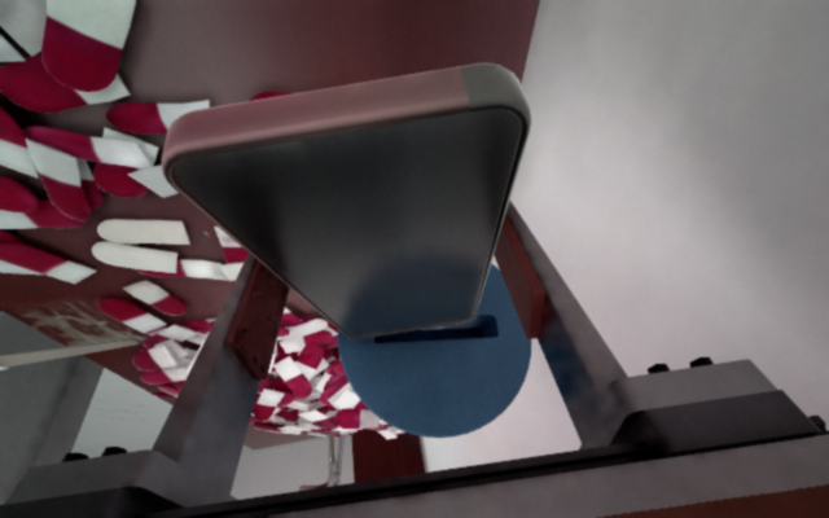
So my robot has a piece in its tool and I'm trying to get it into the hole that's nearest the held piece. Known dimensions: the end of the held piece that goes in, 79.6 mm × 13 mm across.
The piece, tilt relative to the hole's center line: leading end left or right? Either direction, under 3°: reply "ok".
right

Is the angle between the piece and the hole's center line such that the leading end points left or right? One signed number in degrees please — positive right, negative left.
10

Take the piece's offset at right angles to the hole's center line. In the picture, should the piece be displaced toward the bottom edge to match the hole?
Yes

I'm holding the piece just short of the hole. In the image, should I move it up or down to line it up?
down

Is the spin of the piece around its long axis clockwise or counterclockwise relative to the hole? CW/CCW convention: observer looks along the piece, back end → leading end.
counterclockwise

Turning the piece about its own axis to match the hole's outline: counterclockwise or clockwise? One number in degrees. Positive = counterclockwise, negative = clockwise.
-4

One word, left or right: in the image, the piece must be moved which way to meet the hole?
right

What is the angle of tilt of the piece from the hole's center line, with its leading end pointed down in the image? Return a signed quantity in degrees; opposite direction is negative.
1

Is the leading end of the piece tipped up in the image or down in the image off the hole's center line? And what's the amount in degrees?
down, 1°

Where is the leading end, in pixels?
[411, 321]

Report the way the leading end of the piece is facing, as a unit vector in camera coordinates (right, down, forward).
[0.08, 0.42, 0.90]

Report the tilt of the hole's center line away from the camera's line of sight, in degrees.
16°

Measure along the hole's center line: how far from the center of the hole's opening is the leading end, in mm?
Can't tell exactly from this far: probably 0 to 20 mm. A closer look would settle it.

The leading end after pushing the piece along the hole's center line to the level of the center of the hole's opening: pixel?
[410, 324]

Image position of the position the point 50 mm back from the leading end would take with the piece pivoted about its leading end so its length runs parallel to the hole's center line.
[419, 297]
